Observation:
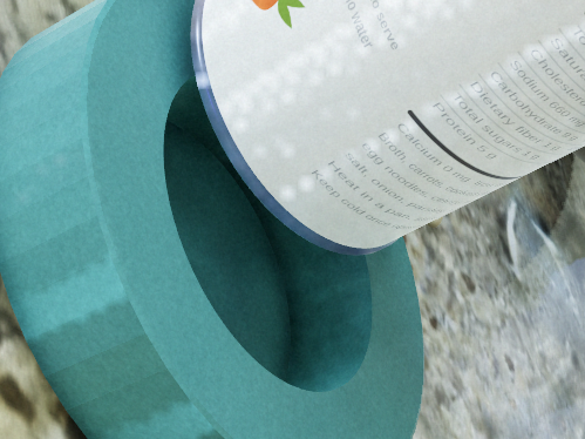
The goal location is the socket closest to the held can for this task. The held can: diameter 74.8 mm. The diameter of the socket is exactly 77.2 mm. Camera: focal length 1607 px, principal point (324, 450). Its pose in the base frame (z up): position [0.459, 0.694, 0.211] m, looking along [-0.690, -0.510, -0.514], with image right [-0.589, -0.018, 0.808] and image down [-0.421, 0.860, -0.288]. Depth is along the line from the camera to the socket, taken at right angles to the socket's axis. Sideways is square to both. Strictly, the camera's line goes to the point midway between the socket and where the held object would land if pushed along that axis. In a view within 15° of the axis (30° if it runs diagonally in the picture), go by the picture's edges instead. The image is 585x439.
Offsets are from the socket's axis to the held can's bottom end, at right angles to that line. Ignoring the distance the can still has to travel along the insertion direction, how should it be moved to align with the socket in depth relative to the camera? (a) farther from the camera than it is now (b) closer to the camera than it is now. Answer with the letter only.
b

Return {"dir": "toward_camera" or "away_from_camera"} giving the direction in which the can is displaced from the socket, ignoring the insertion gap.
{"dir": "away_from_camera"}

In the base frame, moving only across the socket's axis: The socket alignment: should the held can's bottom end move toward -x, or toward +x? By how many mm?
1.7 mm -x

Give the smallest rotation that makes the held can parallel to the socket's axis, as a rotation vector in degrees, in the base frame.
[3, -7, 0]

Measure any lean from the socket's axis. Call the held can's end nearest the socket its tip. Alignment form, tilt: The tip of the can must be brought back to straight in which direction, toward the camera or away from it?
The tip must be brought back 7° toward the camera.

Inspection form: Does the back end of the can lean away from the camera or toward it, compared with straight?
The back end leans 7° toward the camera.

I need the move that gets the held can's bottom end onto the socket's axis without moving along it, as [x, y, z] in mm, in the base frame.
[-1.7, 31.2, 0.0]

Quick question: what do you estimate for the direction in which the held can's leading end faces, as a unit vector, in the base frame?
[-0.12, -0.05, -0.99]

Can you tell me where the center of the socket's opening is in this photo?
(275, 230)

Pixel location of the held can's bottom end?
(308, 105)

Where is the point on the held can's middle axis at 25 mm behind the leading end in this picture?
(389, 57)

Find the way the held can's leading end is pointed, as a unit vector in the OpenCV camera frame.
[-0.73, 0.29, 0.62]

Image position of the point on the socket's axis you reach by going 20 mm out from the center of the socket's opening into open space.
(347, 197)

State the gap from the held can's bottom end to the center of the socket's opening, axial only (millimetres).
9.8

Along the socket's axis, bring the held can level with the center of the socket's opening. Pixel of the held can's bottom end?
(275, 121)

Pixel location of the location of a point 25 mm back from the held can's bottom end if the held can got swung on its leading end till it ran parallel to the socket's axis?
(397, 61)
